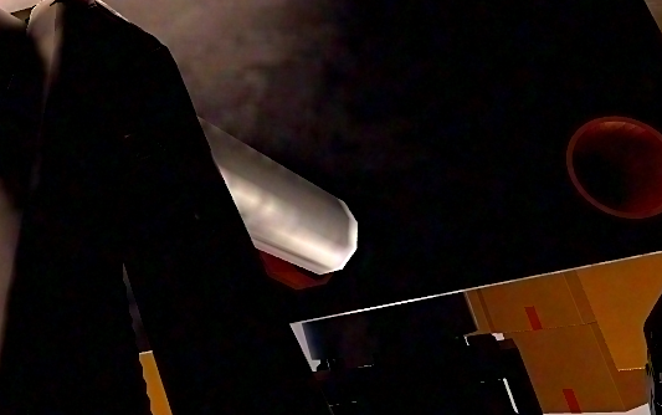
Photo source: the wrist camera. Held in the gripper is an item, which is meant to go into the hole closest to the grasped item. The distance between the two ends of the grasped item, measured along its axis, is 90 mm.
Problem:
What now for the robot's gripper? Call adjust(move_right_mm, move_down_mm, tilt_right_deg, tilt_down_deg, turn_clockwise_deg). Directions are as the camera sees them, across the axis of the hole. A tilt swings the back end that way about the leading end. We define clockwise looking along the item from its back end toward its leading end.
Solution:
adjust(-3.5, 0.4, 21, 11, 0)
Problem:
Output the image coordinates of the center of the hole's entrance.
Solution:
(297, 238)
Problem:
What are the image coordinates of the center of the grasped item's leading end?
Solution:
(321, 233)
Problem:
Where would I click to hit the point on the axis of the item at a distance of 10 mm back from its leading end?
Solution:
(280, 212)
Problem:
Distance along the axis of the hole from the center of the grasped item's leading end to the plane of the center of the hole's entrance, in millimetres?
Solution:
Hard to tell when looking along the axis: roughly 2 to 15 mm. A side view would help.
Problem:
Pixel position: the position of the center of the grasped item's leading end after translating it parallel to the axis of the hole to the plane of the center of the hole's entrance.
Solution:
(324, 234)
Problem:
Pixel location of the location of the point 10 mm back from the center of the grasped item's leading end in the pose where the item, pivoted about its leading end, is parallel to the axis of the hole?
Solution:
(313, 230)
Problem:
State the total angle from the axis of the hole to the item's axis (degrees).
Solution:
24
